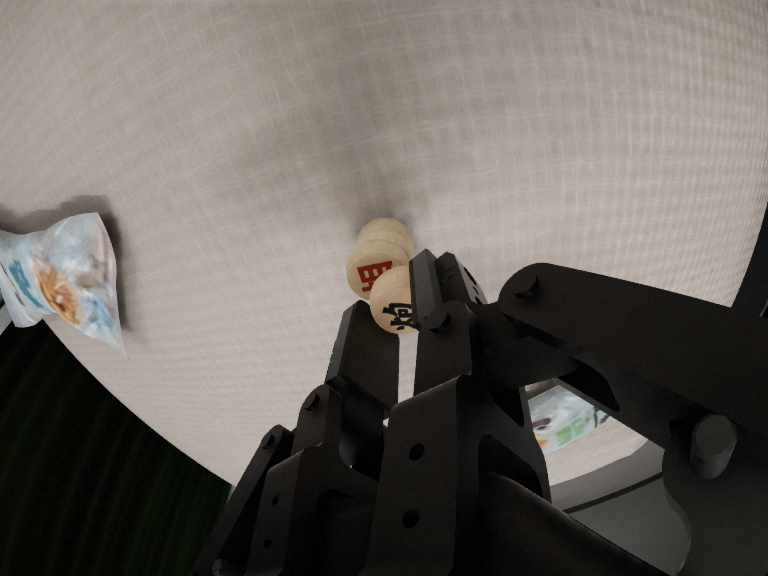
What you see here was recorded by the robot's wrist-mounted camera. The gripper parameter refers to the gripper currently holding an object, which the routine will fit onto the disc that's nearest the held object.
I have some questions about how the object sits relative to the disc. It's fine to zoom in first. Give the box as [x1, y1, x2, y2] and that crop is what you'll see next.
[300, 220, 470, 390]
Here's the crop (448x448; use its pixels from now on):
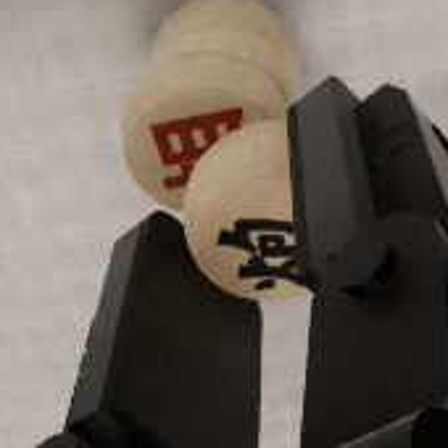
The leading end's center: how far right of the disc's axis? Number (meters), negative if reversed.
0.009
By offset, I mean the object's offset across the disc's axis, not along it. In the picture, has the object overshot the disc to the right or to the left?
It has overshot to the right.
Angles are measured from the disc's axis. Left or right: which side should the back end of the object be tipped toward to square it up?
Left
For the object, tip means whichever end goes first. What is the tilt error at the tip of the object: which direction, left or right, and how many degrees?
Left, 4°
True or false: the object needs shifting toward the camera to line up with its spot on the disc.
True
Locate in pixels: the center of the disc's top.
(205, 156)
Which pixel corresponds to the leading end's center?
(272, 187)
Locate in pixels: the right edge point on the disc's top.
(288, 154)
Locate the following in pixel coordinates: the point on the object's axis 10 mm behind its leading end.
(282, 236)
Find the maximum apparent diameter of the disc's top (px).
165
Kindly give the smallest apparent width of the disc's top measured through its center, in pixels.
133
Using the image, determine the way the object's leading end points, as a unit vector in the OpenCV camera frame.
[-0.07, -0.61, 0.79]
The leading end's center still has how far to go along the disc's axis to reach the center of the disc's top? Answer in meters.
0.006 m
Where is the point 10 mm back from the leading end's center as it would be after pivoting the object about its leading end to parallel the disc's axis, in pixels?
(276, 236)
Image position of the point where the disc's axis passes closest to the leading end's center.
(204, 184)
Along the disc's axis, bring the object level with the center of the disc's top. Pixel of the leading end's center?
(270, 160)
